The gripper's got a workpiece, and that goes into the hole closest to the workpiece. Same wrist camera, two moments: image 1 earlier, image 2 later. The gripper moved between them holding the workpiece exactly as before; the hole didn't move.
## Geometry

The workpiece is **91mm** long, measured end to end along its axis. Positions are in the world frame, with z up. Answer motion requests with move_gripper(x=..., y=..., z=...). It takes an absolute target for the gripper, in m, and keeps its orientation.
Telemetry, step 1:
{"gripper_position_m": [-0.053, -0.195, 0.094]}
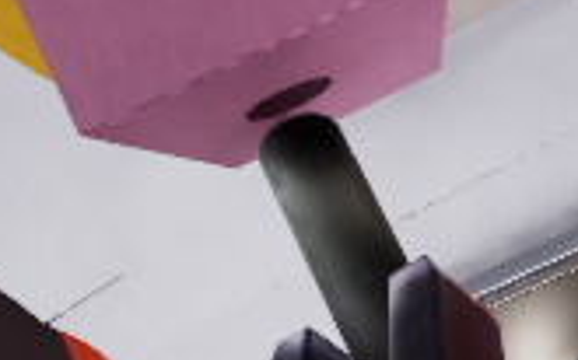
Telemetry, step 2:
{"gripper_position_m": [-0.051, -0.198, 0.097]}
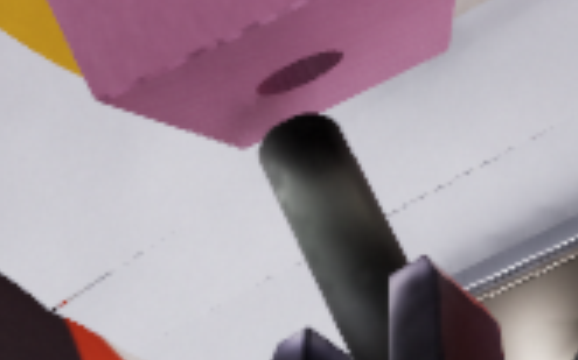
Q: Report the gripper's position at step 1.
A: [-0.053, -0.195, 0.094]
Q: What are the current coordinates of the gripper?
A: [-0.051, -0.198, 0.097]
